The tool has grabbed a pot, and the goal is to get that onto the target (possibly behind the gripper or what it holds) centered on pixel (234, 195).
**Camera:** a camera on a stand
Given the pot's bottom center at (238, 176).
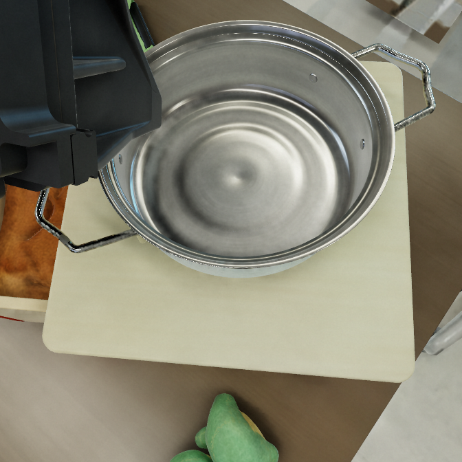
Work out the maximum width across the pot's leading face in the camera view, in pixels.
212
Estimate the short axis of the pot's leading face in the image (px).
182
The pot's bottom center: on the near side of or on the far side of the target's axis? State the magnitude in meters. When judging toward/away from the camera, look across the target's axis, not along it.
0.0005 m to the far side
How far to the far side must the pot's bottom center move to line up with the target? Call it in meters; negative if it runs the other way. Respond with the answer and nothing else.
-0.0005
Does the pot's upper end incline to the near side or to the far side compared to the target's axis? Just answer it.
Far side
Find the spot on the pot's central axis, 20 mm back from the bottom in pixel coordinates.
(239, 146)
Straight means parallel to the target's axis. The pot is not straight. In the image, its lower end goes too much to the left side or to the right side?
right
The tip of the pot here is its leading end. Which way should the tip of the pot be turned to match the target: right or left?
Left
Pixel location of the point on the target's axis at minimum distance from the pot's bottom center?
(236, 177)
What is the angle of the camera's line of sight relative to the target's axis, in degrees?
23
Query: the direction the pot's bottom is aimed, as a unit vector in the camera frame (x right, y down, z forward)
[0.08, 0.36, 0.93]
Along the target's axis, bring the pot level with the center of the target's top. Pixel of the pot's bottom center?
(236, 194)
